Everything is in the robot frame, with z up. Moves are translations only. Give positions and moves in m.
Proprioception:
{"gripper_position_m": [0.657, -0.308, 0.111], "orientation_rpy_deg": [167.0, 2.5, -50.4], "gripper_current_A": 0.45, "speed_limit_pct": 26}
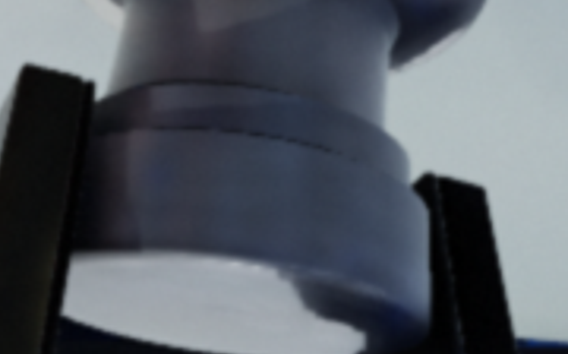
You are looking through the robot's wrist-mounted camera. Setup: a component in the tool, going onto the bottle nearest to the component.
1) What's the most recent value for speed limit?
26%

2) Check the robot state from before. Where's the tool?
[0.657, -0.308, 0.111]
